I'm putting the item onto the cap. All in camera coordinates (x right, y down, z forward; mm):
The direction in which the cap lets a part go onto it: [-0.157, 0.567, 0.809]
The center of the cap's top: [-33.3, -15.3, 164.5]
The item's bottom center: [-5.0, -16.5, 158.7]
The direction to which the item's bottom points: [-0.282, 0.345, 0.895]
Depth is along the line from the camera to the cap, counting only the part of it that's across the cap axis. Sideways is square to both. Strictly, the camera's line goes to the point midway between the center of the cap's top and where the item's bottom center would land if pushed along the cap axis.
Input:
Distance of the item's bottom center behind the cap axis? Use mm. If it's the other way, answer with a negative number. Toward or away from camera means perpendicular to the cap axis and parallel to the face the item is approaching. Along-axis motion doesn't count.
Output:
-2.3

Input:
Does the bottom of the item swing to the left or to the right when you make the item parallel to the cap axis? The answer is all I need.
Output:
Right

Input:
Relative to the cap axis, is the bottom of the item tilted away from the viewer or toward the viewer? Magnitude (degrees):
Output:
Away, 13.4 degrees

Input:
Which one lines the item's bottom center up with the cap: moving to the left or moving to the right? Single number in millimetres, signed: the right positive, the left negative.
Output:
-27.0
